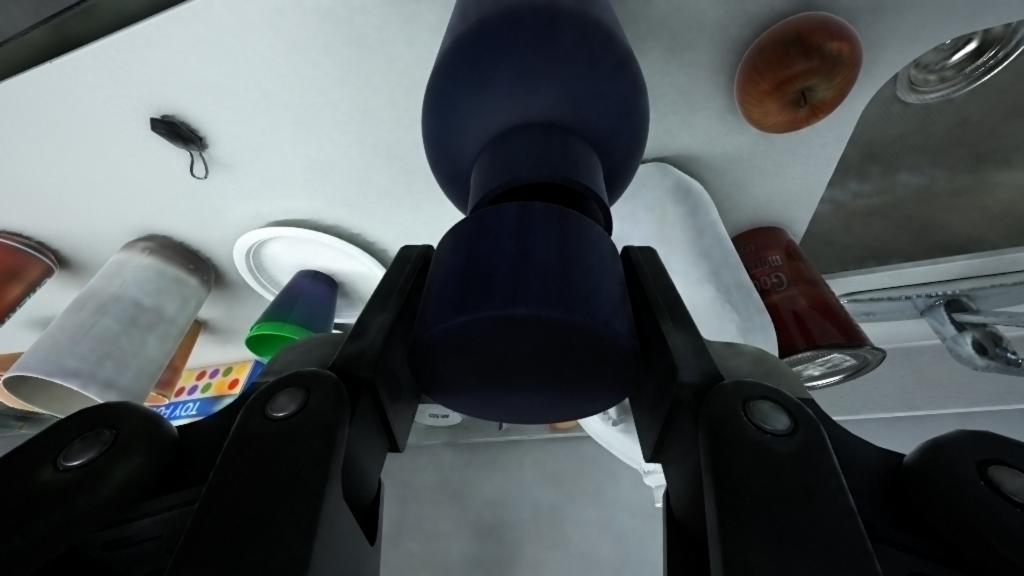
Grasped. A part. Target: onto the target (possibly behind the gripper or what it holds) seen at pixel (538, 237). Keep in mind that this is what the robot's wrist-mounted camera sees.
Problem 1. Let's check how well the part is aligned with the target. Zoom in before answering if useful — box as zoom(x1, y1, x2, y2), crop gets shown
zoom(370, 60, 740, 430)
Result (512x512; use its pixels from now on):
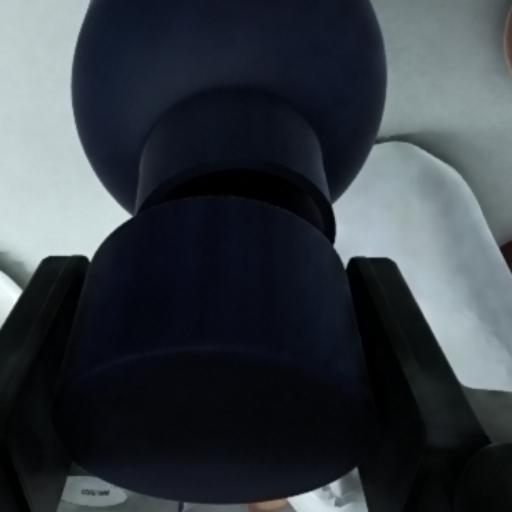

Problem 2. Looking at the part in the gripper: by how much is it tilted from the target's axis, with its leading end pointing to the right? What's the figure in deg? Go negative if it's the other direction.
1.4

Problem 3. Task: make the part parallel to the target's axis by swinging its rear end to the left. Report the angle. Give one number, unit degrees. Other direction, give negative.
-1.4

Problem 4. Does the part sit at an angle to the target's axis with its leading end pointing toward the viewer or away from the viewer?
away

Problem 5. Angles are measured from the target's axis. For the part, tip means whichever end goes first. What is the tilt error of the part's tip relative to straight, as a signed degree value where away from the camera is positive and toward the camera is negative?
+3.7°

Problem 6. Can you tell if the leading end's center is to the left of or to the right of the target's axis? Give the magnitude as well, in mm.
3 mm left
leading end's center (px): [215, 300]
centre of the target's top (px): [232, 245]
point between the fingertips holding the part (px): [215, 299]
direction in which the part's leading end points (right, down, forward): [0.04, -0.75, 0.66]

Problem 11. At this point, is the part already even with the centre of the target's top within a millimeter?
no
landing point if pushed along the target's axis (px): [214, 245]
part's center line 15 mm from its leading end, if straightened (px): [215, 378]
